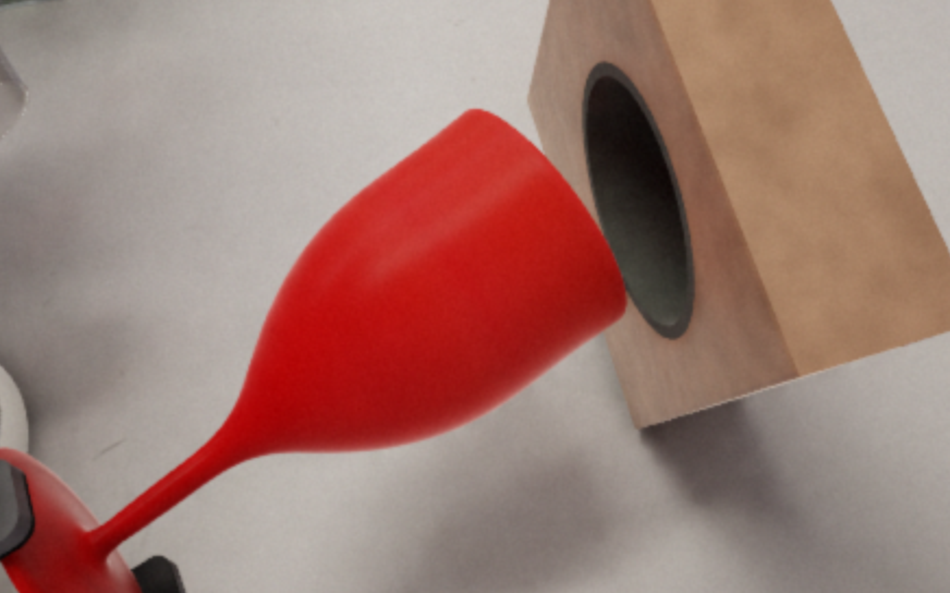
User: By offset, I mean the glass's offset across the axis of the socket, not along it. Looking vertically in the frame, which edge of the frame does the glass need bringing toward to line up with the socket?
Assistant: The bottom edge
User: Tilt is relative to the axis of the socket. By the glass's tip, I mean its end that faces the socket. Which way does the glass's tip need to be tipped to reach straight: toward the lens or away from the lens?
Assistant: Toward the lens, by 7.5°.
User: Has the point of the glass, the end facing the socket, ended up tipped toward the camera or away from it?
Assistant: Away from it
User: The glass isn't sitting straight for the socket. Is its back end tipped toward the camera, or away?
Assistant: Toward
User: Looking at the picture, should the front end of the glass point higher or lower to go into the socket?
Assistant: lower
